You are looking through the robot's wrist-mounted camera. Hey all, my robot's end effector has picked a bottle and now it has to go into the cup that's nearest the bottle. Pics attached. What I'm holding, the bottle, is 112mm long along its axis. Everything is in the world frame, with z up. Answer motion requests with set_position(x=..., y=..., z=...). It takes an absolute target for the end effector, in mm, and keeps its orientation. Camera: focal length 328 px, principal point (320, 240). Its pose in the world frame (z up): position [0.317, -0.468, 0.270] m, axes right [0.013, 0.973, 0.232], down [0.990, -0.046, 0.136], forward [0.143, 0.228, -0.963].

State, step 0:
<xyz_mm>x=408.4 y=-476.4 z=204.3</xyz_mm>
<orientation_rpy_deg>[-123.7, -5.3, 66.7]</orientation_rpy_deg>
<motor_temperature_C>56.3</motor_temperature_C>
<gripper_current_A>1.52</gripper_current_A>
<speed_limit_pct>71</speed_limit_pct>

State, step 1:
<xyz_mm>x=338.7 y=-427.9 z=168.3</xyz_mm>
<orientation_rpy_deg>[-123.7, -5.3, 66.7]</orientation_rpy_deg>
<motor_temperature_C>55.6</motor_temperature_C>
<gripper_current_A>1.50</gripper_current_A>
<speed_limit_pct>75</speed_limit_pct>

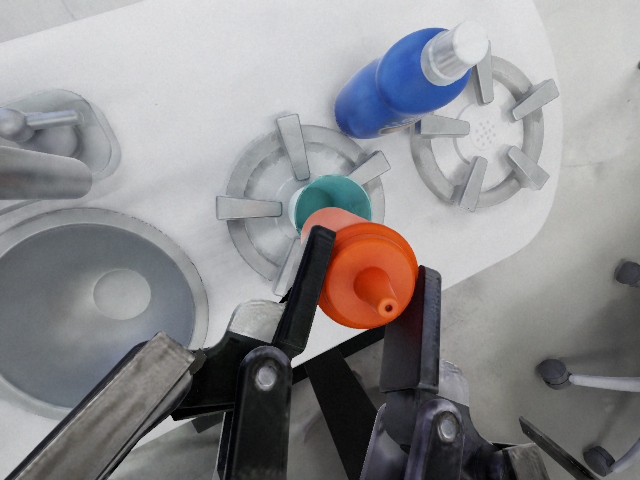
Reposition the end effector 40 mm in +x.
set_position(x=378.7, y=-427.9, z=168.3)
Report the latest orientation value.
[-123.7, -5.3, 66.7]
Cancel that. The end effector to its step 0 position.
set_position(x=408.4, y=-476.4, z=204.3)
